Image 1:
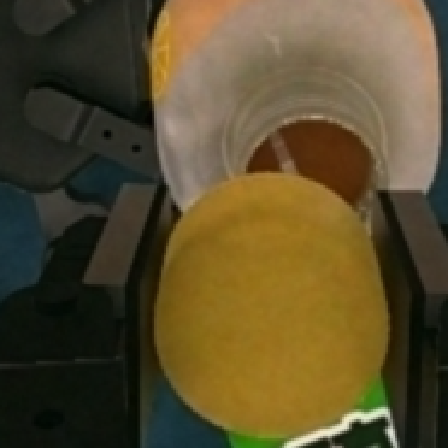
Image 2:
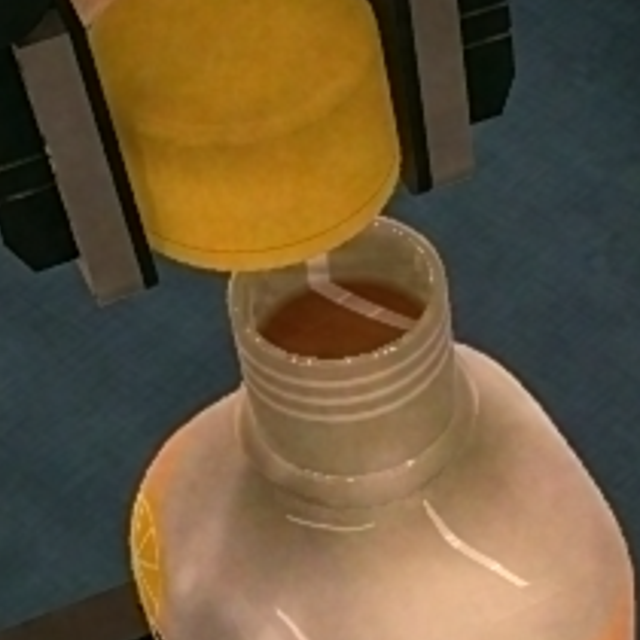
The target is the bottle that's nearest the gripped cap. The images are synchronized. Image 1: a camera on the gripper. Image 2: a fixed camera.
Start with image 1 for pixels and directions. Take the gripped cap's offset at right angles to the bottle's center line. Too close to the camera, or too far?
Too far.
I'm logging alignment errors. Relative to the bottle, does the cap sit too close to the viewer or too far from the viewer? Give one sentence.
It sits too far from the viewer.
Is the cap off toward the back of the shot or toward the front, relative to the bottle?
Toward the back
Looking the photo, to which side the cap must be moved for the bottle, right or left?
Right
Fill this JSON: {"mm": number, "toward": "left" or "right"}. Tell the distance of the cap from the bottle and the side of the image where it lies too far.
{"mm": 8.2, "toward": "left"}
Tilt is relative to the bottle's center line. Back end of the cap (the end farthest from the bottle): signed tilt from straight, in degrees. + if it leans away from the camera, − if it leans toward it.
-2°
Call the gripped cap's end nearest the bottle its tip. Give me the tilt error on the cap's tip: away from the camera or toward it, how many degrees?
Away from the camera, 2°
